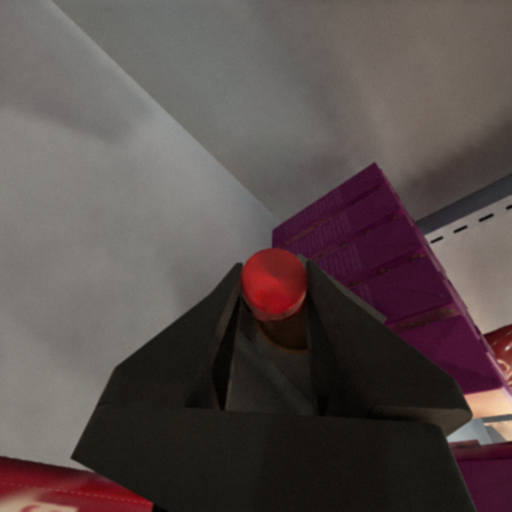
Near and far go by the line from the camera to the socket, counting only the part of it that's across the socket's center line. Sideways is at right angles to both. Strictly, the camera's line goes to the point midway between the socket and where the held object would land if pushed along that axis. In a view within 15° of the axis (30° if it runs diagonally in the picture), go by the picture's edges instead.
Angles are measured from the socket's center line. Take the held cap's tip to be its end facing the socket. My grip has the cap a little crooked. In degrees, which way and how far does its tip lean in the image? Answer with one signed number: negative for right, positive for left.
-3°
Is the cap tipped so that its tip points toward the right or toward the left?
Its tip points toward the right.
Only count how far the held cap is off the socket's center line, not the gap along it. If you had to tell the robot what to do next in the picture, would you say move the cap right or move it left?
I'd say move it right.
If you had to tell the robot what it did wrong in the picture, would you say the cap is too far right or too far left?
I'd say it's too far left.
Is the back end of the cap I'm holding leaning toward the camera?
Yes.
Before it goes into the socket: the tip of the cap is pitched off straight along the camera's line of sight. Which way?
Away from the lens
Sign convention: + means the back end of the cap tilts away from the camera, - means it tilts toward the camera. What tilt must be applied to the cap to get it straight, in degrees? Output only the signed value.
+27
